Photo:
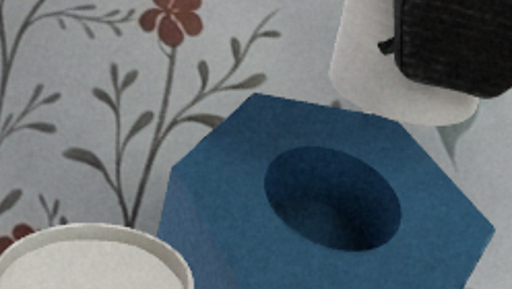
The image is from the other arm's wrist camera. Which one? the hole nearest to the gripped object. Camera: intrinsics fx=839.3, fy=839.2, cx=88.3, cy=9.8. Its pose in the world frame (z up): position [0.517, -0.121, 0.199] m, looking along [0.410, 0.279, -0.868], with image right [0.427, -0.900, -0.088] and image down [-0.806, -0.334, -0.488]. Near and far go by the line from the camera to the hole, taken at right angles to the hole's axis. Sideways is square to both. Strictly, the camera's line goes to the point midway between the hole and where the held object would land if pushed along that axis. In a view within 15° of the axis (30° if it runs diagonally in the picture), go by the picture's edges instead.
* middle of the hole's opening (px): (332, 195)
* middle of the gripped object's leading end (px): (400, 87)
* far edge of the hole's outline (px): (349, 154)
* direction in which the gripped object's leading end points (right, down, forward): [-0.07, 0.90, 0.43]
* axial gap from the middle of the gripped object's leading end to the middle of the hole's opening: 0.0197 m
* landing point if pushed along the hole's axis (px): (361, 183)
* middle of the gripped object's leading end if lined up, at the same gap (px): (369, 98)
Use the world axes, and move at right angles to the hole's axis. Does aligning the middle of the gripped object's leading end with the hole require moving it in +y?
yes
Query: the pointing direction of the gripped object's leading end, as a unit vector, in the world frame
[-0.58, -0.12, -0.80]
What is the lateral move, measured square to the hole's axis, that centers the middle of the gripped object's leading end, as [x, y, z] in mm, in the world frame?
[-4.2, 3.6, 2.0]
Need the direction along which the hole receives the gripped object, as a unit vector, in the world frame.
[-0.45, -0.02, -0.89]
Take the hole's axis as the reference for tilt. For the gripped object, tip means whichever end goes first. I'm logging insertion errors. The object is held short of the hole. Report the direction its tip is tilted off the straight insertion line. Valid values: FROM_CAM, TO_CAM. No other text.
TO_CAM
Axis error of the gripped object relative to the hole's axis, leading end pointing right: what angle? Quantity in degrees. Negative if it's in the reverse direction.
6.0
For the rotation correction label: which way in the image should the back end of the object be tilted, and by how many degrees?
Right, 6.0°
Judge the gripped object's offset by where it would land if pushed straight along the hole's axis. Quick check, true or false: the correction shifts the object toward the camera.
True
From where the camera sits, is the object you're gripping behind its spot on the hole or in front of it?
Behind
